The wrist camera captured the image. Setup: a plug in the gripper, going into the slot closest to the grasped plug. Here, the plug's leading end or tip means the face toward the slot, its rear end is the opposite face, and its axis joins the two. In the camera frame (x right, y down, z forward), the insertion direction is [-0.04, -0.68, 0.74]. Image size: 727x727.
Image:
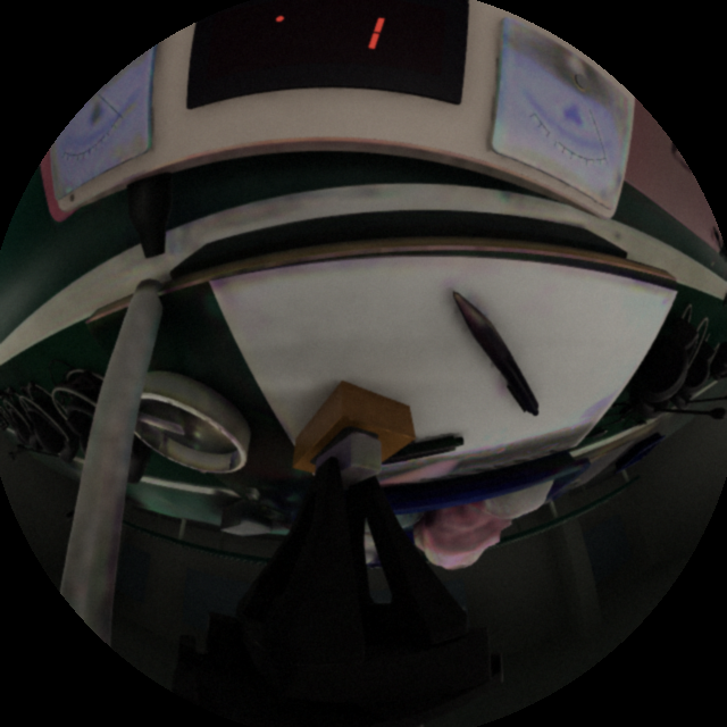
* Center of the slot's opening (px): [341, 450]
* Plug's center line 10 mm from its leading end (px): [344, 468]
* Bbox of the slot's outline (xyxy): [313, 429, 374, 466]
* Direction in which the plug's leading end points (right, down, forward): [0.02, -0.74, 0.67]
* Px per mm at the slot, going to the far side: 0.9
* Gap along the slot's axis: 0.0083 m
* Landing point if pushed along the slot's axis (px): [345, 433]
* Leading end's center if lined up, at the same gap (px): [341, 464]

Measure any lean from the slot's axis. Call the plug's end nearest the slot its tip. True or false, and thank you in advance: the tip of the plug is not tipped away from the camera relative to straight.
True

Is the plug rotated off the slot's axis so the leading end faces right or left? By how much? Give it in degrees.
3° right

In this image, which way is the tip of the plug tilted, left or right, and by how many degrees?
Right, 3 degrees

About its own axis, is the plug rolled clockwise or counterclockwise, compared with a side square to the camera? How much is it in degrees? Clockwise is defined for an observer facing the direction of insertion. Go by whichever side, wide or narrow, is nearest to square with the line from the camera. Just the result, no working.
28° clockwise

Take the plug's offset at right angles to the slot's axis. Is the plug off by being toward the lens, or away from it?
Toward the lens, 18.0 mm.

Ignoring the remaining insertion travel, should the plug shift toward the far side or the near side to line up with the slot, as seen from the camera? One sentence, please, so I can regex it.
It should shift toward the far side.
